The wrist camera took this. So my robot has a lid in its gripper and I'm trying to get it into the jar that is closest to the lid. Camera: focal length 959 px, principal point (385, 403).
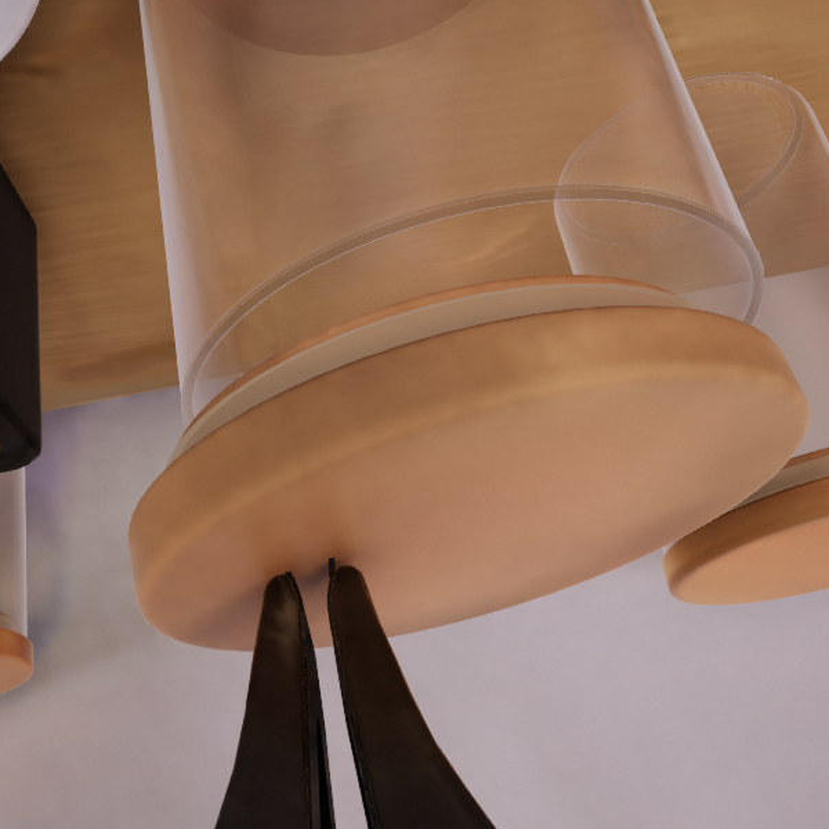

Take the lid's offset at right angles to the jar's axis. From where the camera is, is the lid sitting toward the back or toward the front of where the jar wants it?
front
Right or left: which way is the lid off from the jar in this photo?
It's off to the left.
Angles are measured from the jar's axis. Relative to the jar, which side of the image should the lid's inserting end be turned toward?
Right
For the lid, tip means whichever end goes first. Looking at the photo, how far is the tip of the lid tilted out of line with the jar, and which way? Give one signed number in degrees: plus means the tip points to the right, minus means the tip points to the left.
-3.1°
